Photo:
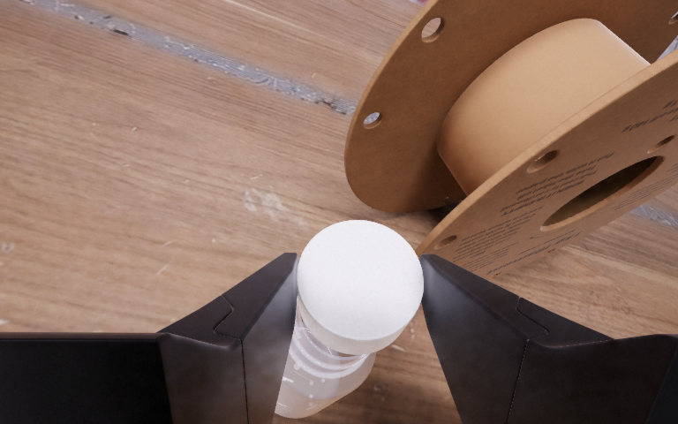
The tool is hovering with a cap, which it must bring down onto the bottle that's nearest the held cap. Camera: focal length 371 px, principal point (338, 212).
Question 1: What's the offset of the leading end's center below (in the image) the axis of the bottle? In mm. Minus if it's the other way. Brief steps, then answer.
Leading end at (354, 295), bottle at (342, 312)
Gap along the axis ≈ 8.5 mm
Pushed straight on, it lands at (346, 305)
Its miss has a component of 8.0 px toward the top of the picture
Scale that way ≈ 2.84 px/mm
Offset = 8.0 / 2.84 = 2.8 mm
=> -2.8
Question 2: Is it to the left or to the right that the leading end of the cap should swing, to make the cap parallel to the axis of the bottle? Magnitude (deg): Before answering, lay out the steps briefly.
Leading end at (354, 295)
10 mm back along its center line: (358, 284)
If it were straight, that would be at (365, 282)
The difference has a component of 7.4 px to the left
At about 3.15 px/mm, that's 7.4 / 3.15 = 2.3 mm
Its tail end leans asin(2.3 / 10) = 13° that way, so its leading end points to the right
=> left, 13°
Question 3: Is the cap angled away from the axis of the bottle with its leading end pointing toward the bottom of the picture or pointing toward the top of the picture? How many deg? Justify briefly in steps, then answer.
Leading end at (354, 295)
10 mm back along its center line: (358, 284)
If it were straight, that would be at (365, 282)
The difference has a component of 2.5 px toward the bottom of the picture
At about 3.05 px/mm, that's 2.5 / 3.05 = 0.8 mm
Its tail end leans asin(0.8 / 10) = 5° that way, so its leading end points toward the top of the picture
=> up, 5°
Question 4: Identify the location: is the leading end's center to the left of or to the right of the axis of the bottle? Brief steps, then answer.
Leading end at (354, 295), bottle at (342, 312)
Gap along the axis ≈ 8.5 mm
Pushed straight on, it lands at (346, 305)
Its miss has a component of 4.2 px to the right
Scale that way ≈ 2.83 px/mm
Offset = 4.2 / 2.83 = 1.5 mm
=> right
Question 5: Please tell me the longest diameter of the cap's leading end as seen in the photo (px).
114 px
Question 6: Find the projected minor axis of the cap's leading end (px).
109 px
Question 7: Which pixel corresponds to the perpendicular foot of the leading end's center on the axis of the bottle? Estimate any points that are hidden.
(350, 303)
